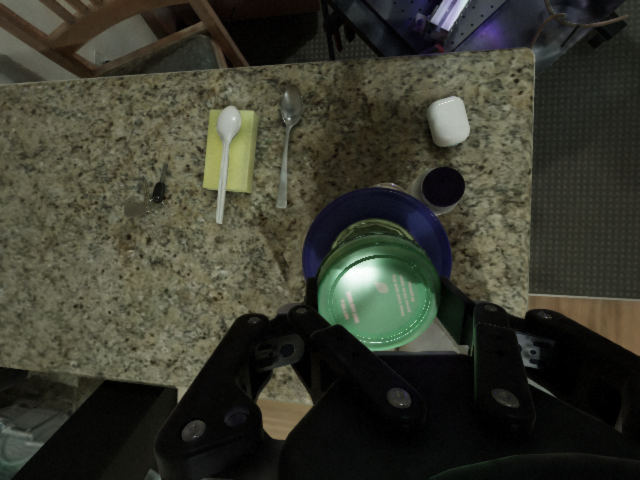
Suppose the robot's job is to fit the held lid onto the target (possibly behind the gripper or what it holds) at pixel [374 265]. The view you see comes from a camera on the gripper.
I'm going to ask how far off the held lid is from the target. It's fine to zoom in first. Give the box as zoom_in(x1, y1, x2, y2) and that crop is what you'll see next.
zoom_in(280, 160, 520, 400)
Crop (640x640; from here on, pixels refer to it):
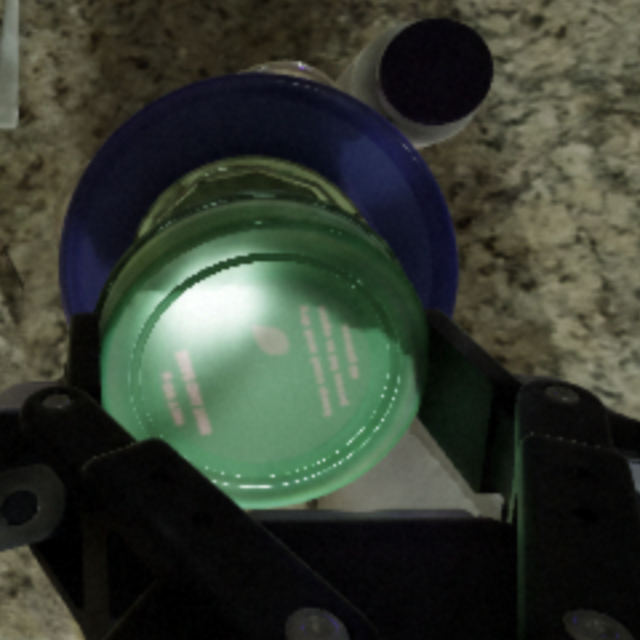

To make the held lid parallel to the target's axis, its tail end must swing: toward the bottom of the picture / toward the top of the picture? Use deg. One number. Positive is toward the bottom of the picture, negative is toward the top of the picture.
-19

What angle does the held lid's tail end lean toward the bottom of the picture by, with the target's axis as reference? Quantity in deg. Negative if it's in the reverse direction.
19

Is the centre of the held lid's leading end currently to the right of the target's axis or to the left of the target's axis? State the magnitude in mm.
Left, 1.5 mm

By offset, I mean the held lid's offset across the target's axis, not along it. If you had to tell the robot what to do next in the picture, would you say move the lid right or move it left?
I'd say move it right.

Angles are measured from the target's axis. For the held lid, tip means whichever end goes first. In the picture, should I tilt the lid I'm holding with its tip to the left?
No

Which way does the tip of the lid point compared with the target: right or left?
Left

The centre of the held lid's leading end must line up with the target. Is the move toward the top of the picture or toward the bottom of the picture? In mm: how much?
Up, 10.6 mm

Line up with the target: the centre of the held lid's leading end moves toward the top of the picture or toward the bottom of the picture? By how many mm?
Up, 10.6 mm

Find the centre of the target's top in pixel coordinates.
[251, 281]

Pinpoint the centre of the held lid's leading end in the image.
[251, 341]

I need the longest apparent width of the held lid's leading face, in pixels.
325 px

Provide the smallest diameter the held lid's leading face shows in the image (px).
282 px

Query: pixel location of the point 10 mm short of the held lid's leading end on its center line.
[260, 365]

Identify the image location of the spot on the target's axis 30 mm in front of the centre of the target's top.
[257, 294]

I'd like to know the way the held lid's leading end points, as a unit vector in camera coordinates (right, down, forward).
[0.00, -0.33, 0.94]

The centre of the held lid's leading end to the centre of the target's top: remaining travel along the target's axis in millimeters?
Hard to tell when looking along the axis: roughly 19 to 39 mm. A side view would help.

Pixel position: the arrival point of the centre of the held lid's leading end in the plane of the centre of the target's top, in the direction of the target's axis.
[245, 321]

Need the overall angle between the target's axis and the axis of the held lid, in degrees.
21°
